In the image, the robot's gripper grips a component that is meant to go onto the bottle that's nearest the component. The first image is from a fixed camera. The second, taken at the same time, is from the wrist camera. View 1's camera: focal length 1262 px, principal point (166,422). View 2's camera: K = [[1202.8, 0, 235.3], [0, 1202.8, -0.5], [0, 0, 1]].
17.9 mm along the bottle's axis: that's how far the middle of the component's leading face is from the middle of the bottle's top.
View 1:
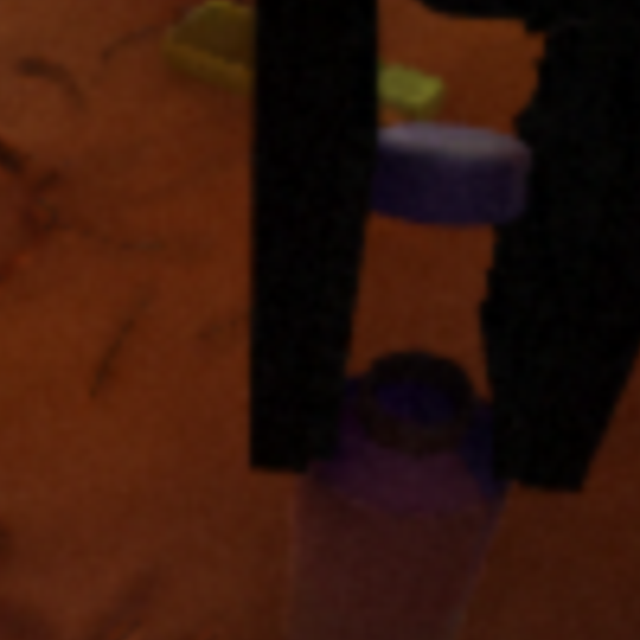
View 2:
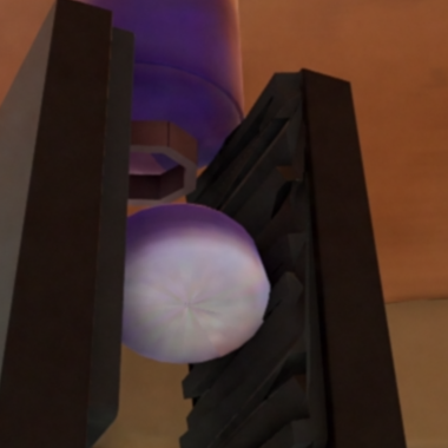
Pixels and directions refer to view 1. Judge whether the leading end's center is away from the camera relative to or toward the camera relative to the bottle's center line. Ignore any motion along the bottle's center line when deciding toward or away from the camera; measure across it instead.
away

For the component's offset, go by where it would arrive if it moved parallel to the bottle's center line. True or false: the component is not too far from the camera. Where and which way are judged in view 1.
False

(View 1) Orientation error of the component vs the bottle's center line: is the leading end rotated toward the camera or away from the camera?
toward

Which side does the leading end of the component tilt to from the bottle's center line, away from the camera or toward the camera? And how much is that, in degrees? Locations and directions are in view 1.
toward, 22.4°

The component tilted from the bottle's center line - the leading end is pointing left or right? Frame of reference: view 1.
right

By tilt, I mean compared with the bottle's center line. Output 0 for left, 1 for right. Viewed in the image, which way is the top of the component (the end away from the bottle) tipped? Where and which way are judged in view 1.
0

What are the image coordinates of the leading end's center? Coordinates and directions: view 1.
(438,206)

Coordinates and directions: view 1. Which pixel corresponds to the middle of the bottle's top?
(418,391)

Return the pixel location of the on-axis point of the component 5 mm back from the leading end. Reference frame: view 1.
(444,161)

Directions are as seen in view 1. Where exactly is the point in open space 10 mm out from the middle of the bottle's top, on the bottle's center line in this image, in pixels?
(431,329)

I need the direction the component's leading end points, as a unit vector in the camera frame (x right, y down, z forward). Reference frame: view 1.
[-0.03, 0.89, 0.46]

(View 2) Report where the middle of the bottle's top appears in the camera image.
(144,176)

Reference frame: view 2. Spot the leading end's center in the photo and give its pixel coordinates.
(176,262)

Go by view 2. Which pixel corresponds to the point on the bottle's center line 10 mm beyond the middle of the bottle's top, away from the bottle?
(142,248)

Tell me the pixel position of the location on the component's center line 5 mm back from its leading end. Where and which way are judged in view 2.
(183,292)

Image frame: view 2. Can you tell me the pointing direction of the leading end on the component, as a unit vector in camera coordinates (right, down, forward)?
[-0.18, -0.42, 0.89]

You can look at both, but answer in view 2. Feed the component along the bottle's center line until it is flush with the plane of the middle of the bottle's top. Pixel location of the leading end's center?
(177,127)

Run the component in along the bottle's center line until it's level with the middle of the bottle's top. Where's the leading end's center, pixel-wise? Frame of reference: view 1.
(414,323)

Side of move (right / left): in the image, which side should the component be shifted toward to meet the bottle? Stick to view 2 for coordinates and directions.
Left
